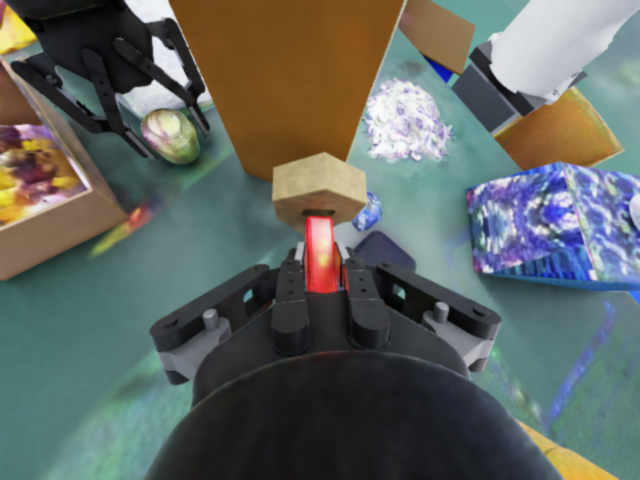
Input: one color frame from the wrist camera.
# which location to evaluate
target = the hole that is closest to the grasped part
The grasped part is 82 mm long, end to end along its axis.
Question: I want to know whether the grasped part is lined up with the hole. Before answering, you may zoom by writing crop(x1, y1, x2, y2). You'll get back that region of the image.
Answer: crop(250, 170, 380, 300)
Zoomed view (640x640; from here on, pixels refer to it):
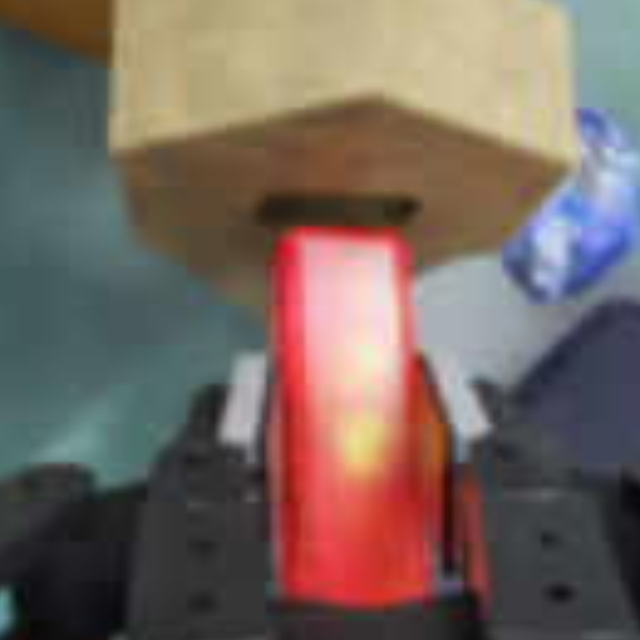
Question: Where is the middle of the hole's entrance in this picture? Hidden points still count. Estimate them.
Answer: (335, 211)
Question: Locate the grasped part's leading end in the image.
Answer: (338, 232)
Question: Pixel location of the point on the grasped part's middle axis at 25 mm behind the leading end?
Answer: (343, 364)
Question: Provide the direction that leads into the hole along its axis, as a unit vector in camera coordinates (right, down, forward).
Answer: [-0.03, -0.97, 0.23]
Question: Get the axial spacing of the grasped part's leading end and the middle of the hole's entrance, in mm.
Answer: 2.5
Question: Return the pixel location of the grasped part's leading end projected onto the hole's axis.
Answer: (336, 224)
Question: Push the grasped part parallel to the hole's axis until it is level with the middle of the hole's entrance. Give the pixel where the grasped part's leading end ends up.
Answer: (337, 220)
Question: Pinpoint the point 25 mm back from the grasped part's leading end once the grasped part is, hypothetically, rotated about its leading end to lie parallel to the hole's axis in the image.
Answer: (341, 365)
